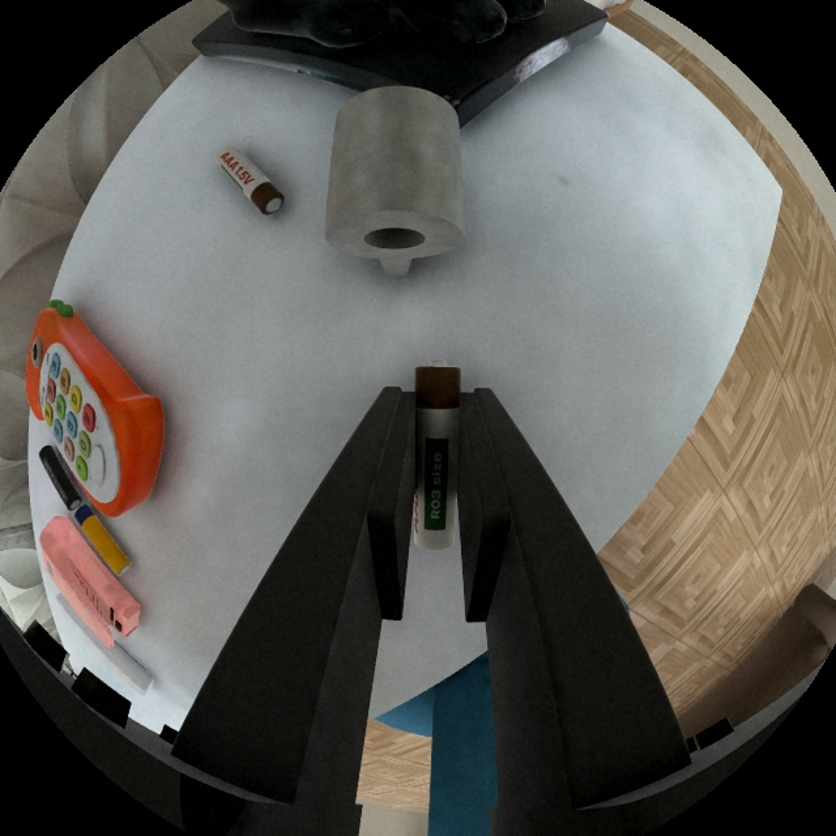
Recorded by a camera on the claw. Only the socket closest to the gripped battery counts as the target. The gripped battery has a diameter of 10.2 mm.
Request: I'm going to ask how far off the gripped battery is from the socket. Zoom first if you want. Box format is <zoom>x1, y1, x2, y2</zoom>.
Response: <zoom>220, 170, 600, 550</zoom>
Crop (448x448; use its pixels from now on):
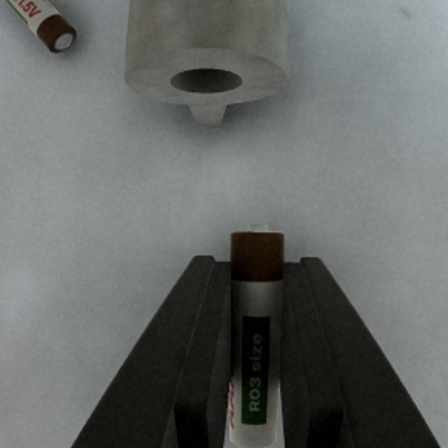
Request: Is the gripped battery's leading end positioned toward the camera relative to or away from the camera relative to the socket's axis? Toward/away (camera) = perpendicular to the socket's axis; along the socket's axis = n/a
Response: Away
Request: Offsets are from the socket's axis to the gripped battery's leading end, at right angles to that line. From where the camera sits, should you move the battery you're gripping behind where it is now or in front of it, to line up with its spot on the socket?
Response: In front
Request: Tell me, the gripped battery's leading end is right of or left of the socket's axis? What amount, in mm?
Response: Right, 9.3 mm
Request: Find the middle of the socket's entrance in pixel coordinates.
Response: [206, 81]
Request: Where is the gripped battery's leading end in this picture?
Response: [257, 224]
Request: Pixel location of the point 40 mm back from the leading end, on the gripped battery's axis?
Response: [253, 420]
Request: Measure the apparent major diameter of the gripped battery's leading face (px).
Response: 51 px
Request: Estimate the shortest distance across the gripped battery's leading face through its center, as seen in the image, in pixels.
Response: 1 px
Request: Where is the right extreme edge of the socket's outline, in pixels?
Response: [242, 81]
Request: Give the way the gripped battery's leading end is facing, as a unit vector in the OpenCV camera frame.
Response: [0.01, -0.98, -0.19]
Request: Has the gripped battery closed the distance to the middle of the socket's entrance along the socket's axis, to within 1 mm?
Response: No
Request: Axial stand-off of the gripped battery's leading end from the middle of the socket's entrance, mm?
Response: 26.8 mm
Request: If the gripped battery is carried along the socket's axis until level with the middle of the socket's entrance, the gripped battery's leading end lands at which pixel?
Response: [256, 85]
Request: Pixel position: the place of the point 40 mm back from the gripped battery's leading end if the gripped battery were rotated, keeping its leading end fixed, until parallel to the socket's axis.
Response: [255, 421]
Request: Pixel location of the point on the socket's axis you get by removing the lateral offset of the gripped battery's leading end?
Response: [206, 224]
